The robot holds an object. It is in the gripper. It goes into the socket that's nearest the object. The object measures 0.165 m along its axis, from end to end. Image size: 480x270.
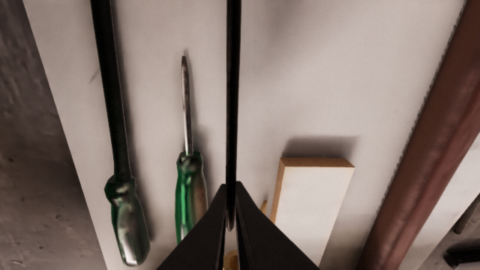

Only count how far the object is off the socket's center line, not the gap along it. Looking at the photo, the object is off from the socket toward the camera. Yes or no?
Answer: No

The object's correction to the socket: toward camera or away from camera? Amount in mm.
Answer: Toward camera, 6.8 mm.

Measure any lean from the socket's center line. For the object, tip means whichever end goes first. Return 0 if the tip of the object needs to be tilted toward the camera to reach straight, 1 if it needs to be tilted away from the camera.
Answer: 1

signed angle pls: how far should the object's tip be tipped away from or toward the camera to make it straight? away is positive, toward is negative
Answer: +6°

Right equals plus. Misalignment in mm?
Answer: -4.3 mm

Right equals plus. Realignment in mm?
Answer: 4.3 mm

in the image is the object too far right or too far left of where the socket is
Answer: too far left
